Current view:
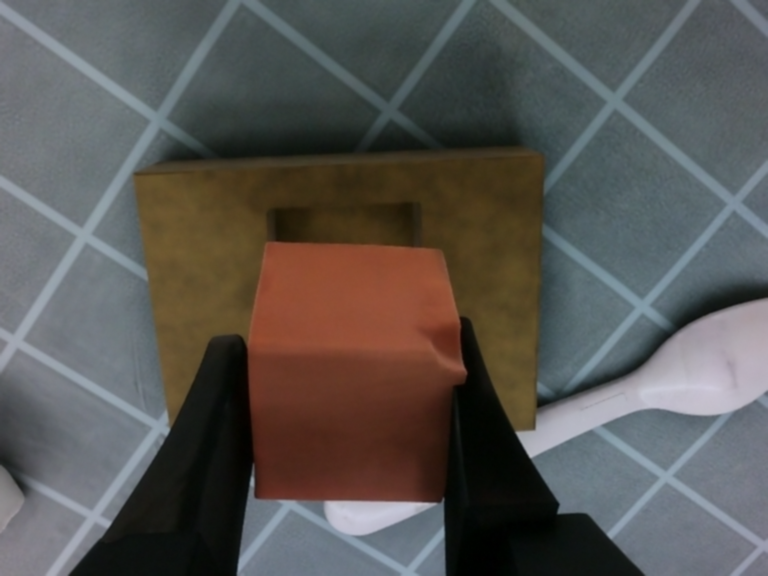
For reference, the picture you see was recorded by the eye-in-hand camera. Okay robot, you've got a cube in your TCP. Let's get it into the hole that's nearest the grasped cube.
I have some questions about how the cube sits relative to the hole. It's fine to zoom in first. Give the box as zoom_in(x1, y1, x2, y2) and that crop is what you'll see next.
zoom_in(170, 120, 560, 510)
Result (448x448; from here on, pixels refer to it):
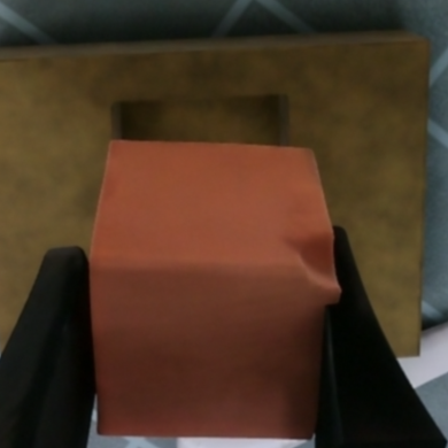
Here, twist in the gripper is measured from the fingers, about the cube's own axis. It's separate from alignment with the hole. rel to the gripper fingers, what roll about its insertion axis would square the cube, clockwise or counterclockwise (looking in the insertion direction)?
counterclockwise
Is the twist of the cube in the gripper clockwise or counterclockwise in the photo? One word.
clockwise
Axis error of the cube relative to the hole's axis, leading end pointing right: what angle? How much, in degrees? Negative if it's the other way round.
1
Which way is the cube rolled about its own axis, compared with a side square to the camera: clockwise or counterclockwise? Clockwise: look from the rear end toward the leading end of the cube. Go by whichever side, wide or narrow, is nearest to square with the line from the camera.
Clockwise
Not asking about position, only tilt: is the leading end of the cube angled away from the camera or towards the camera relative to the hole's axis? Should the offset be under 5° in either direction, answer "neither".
Towards
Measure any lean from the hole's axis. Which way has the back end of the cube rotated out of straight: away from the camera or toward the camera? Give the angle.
Away from the camera, 15°
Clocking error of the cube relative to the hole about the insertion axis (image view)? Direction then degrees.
CW 6 deg
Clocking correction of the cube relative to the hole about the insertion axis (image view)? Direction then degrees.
CCW 6 deg
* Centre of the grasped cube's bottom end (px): (204, 224)
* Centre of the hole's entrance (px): (202, 183)
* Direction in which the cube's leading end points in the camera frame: [-0.05, -0.54, 0.84]
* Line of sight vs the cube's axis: 35°
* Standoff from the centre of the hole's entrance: 26.6 mm
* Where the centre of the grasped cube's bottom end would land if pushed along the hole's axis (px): (202, 184)
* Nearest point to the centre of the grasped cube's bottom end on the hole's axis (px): (203, 224)
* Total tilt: 15°
